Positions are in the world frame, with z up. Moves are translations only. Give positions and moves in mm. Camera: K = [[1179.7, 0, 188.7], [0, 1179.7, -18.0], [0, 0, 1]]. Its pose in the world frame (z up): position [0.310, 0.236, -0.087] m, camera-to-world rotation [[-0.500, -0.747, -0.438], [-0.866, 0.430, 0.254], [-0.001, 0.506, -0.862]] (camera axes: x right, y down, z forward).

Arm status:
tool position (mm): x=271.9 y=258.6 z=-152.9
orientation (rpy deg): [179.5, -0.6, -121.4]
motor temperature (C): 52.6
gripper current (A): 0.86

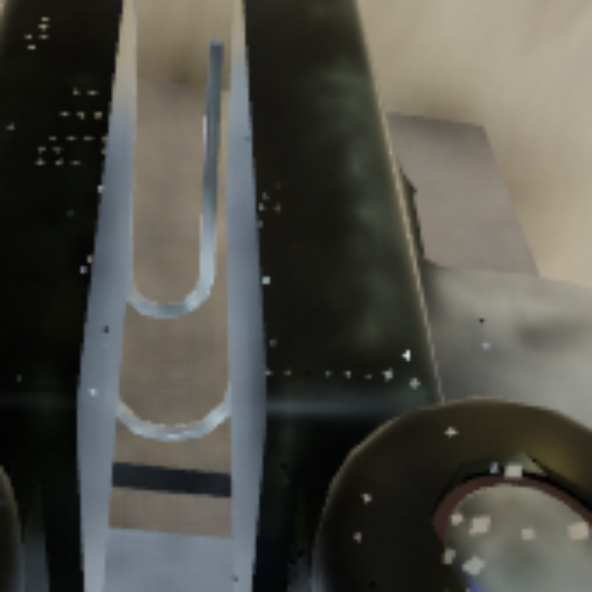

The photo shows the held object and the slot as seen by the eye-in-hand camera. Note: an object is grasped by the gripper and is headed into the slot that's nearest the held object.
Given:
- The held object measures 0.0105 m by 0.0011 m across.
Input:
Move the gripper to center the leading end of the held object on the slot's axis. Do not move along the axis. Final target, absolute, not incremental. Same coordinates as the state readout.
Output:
x=271.5 y=258.1 z=-155.1
